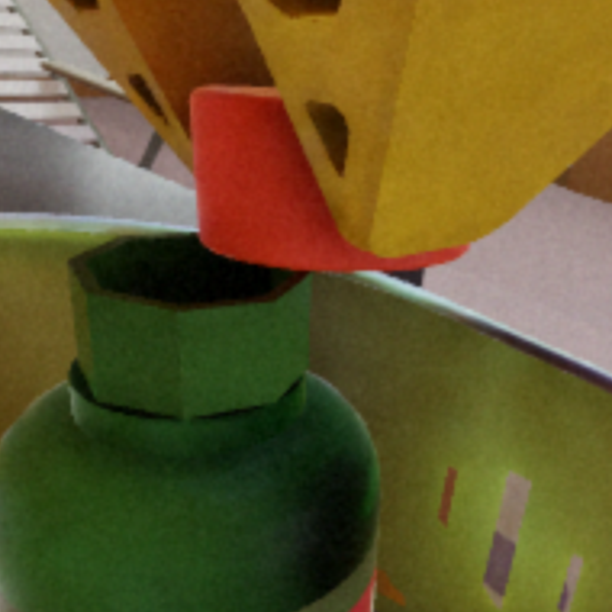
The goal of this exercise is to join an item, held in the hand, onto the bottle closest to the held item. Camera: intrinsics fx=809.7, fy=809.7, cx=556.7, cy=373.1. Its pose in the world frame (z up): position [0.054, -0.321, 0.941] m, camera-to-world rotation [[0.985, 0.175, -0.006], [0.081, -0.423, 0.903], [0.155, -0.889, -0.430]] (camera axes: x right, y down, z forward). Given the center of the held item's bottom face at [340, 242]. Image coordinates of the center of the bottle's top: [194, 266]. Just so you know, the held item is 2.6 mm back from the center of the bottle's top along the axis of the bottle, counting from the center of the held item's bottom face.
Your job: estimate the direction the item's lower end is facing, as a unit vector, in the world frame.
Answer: [0.08, -0.09, -0.99]
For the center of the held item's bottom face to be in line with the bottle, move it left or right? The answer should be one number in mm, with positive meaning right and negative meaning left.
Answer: -14
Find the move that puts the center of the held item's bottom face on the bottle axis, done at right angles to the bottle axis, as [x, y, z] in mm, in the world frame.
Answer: [-12.2, -7.2, 0.0]
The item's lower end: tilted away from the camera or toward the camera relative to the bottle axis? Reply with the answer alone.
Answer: Toward
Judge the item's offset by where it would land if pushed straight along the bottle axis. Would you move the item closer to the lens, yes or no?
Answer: Yes
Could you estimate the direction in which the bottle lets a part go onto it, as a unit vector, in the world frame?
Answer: [0.00, 0.00, -1.00]
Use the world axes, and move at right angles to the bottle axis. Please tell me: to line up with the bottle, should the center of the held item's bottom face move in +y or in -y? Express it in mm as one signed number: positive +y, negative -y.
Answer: -7
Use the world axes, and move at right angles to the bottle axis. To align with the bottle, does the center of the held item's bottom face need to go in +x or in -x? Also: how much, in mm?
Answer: 12 mm -x
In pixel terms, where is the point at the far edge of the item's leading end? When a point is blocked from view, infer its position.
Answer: [332, 219]
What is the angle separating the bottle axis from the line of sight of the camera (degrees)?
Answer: 70
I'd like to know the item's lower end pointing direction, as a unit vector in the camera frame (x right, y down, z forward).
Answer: [-0.08, 0.94, 0.34]
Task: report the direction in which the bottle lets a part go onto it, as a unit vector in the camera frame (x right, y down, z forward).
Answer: [-0.16, 0.89, 0.43]
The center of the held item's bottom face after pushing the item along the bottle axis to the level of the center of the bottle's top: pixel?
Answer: [339, 265]
